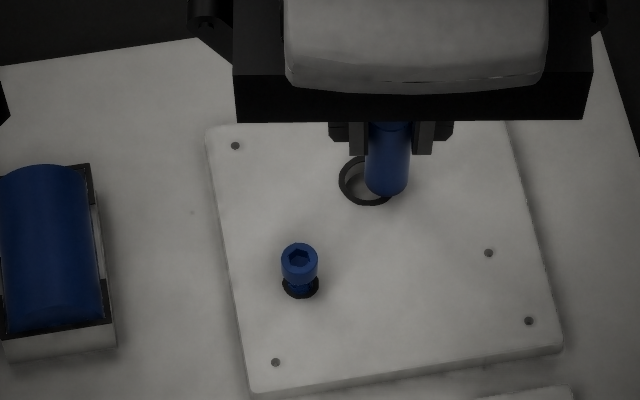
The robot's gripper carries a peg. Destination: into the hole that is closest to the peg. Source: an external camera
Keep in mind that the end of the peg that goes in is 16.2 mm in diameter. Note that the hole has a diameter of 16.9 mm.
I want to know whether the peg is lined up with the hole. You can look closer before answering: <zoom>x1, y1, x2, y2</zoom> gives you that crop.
<zoom>290, 60, 460, 230</zoom>
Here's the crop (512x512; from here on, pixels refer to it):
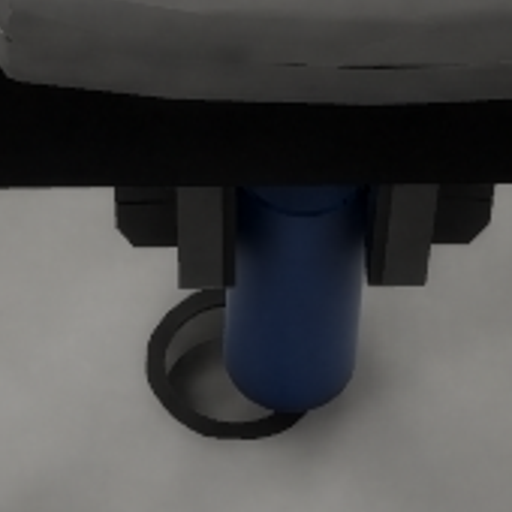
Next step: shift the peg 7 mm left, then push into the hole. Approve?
Not yet. Swing the peg's rear end 4° to the far side, pivoting on its leading end. Then make that move, and guide it straight in.
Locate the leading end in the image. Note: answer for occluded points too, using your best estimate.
[290, 355]
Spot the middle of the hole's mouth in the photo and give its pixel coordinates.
[234, 362]
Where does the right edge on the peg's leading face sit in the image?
[356, 358]
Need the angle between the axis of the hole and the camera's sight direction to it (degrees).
31°
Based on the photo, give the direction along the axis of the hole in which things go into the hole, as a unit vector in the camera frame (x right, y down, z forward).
[0.00, 0.51, 0.86]
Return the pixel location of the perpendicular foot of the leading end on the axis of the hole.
[235, 350]
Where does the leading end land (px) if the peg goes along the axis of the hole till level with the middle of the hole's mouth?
[289, 366]
